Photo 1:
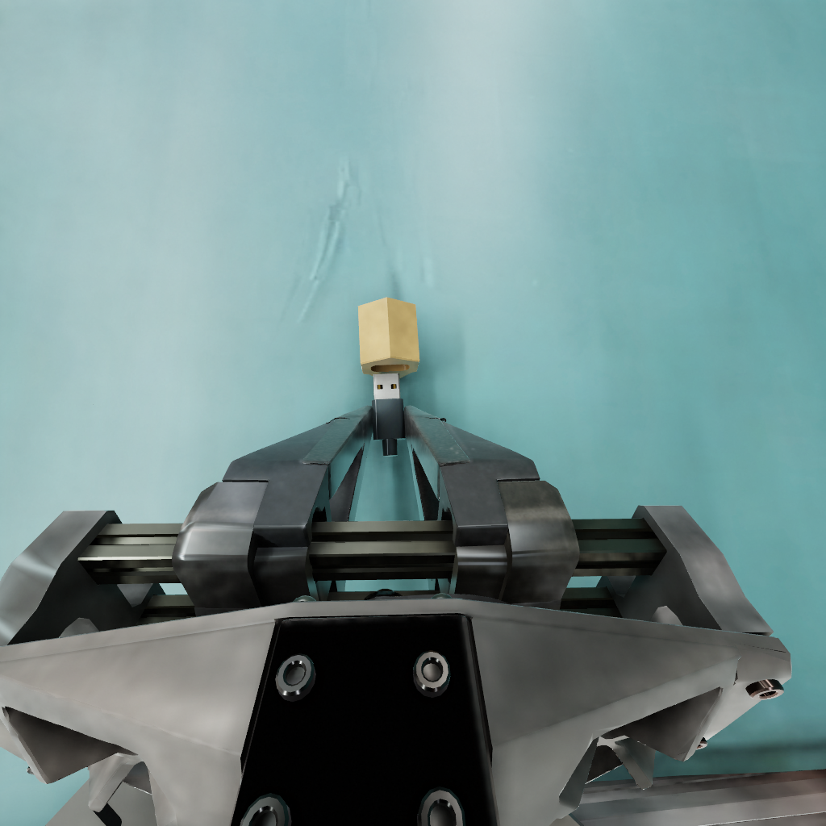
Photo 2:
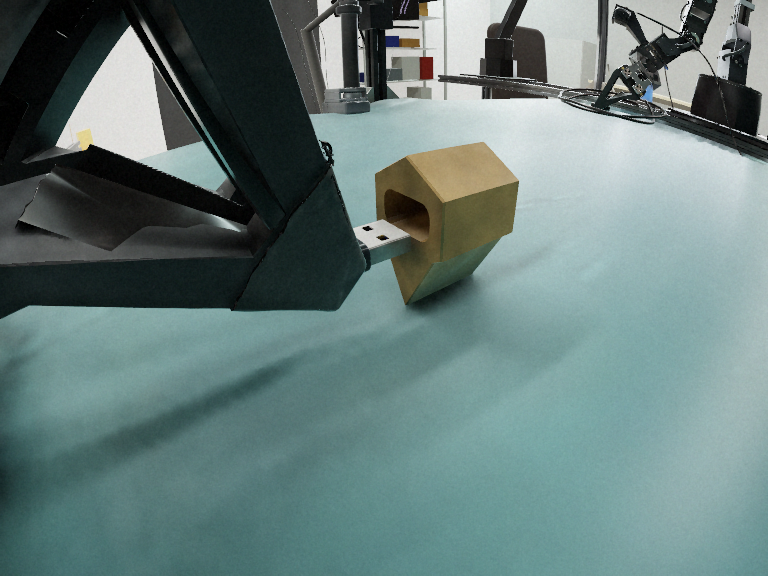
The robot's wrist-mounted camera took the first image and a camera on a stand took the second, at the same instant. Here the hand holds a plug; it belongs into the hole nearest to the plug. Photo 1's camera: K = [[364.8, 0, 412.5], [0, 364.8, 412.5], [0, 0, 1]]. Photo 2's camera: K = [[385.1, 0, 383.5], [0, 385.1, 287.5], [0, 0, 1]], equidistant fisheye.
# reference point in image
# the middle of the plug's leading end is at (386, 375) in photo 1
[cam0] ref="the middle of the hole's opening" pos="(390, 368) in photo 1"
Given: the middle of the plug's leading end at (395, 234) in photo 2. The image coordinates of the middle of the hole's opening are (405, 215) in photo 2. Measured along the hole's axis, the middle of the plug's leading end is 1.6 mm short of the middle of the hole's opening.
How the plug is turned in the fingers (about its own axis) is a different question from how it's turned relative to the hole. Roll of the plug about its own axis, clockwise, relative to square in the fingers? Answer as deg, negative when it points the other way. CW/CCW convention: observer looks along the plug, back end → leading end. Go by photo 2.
1.1
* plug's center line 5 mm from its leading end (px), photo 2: (378, 240)
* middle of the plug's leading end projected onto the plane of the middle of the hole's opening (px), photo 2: (400, 232)

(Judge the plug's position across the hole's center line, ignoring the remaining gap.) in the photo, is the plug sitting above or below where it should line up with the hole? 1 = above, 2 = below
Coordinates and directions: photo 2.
2

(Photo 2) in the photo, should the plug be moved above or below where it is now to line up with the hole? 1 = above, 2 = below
1

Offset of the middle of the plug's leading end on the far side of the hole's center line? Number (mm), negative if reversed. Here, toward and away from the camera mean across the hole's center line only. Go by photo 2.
4.4

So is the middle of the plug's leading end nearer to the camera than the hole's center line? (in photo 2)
no
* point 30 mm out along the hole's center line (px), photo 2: (288, 254)
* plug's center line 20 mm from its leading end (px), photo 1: (388, 418)
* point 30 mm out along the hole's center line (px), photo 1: (393, 435)
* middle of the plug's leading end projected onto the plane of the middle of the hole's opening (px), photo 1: (386, 371)

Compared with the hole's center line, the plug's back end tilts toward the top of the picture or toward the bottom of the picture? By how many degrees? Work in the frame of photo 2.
0.9 deg up

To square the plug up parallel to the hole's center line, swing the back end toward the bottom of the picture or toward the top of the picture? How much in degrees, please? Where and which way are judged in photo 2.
0.9 deg down

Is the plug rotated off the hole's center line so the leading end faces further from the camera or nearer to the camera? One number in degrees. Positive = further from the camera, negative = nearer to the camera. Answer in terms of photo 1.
1.0
